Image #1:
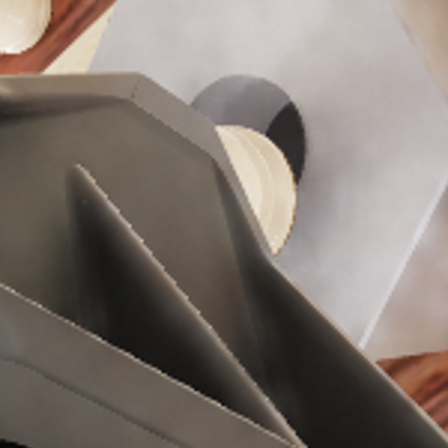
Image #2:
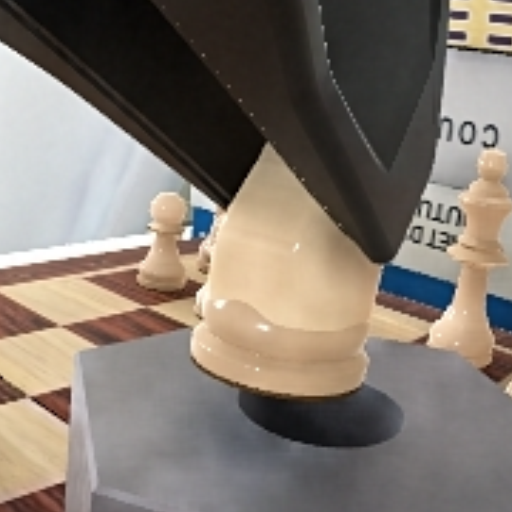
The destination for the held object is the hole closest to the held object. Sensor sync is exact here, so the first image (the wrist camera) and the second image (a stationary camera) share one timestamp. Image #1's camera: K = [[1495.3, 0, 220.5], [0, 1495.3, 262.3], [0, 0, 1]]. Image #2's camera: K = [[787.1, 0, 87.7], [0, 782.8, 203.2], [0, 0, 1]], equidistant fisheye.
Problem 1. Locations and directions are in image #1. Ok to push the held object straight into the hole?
No. Tilt the held object's tail end 3° toward the bottom of the picture and 4° nearer to the camera, pivoting on its leading end. Shift the held object 6 mm toward the top of the picture and 3 mm further from the camera. Then guide it straight in.
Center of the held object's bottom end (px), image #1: (233, 203)
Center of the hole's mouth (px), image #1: (239, 149)
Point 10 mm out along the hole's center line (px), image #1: (196, 144)
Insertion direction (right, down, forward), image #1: [0.51, 0.00, 0.86]
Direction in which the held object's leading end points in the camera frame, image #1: [0.57, 0.06, 0.82]
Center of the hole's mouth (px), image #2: (321, 406)
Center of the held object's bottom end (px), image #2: (276, 366)
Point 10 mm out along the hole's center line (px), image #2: (336, 321)
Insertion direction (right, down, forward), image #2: [-0.06, 0.98, 0.21]
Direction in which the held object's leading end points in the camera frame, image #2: [-0.12, 0.98, 0.15]
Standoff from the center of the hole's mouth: 6 mm
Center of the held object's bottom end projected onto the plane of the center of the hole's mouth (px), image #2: (268, 418)
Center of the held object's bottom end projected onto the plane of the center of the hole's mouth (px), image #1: (258, 204)
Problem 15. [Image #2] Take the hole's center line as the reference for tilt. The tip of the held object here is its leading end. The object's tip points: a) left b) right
a
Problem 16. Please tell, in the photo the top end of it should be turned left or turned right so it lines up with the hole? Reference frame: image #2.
left
